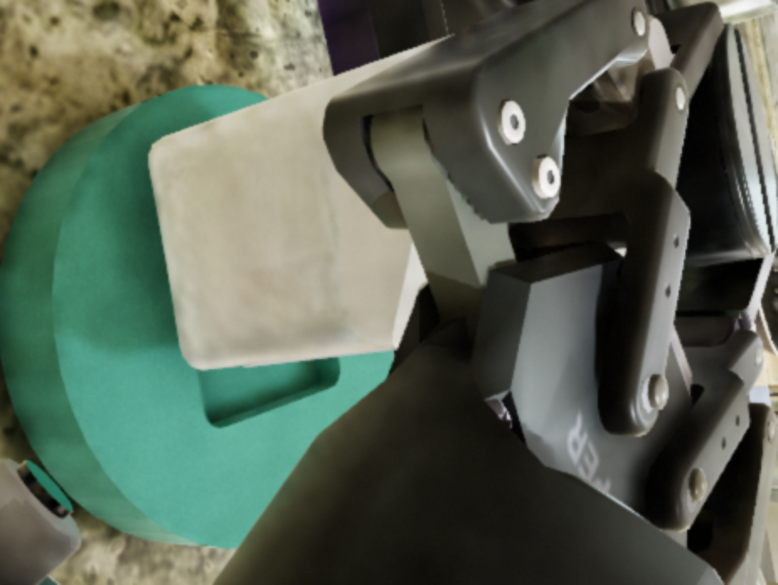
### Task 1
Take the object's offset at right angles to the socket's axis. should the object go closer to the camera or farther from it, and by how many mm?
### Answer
farther from the camera, 19.0 mm
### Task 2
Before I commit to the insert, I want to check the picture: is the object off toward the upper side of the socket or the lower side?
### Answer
It's off toward the upper side in the picture.
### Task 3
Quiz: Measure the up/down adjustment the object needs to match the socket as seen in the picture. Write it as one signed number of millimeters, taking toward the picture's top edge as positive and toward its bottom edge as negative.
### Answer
-22.3 mm
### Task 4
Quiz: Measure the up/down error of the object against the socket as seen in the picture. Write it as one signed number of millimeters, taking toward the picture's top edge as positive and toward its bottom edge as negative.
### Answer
+22.3 mm
